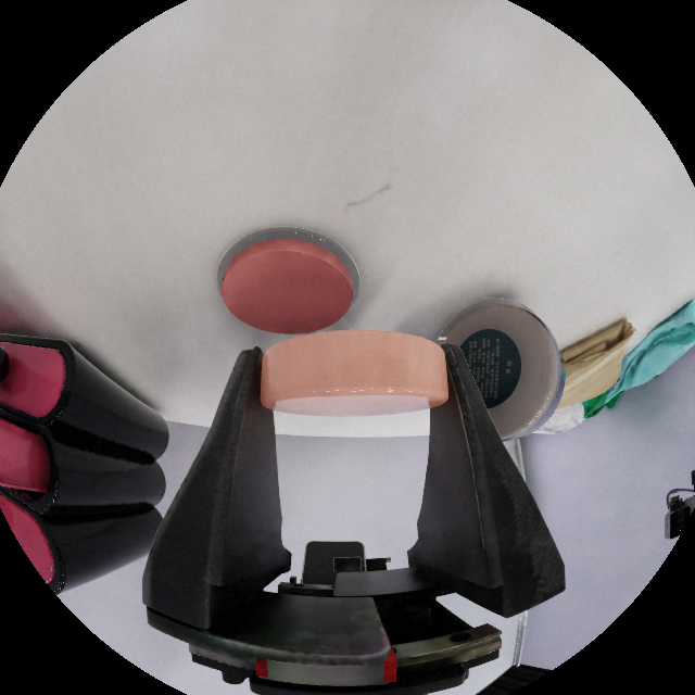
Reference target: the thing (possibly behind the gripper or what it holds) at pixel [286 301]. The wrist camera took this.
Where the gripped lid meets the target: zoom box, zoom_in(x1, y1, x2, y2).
zoom_in(180, 160, 570, 550)
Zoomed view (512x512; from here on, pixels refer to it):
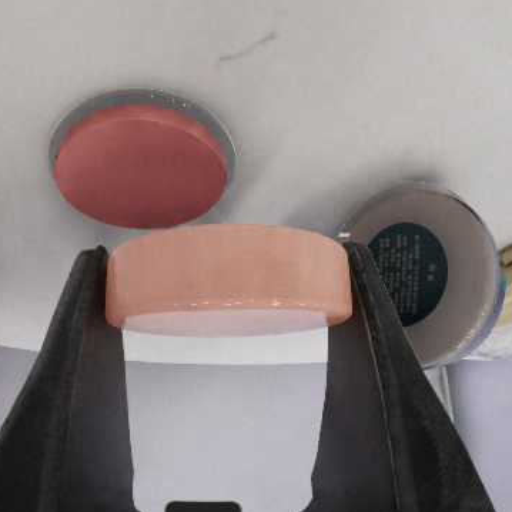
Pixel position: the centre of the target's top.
[139, 185]
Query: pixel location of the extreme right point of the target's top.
[226, 186]
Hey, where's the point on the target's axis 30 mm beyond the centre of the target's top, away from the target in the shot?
[131, 288]
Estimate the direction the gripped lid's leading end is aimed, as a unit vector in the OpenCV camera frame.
[-0.01, -0.94, 0.34]
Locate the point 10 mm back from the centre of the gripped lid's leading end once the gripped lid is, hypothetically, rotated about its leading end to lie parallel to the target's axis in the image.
[230, 310]
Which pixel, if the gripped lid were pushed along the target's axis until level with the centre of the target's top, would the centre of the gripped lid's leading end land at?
[221, 183]
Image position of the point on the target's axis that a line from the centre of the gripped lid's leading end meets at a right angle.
[132, 273]
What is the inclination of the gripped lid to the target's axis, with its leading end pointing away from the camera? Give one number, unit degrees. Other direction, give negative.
-8.3
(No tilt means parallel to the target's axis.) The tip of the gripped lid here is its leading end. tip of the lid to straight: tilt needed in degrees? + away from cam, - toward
+8.3°
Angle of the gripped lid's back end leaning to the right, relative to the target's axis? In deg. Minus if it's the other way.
-1.4
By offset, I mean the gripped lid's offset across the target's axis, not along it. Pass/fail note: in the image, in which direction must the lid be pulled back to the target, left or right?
Left
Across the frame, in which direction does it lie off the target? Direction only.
right
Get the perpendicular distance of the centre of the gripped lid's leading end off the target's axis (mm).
23
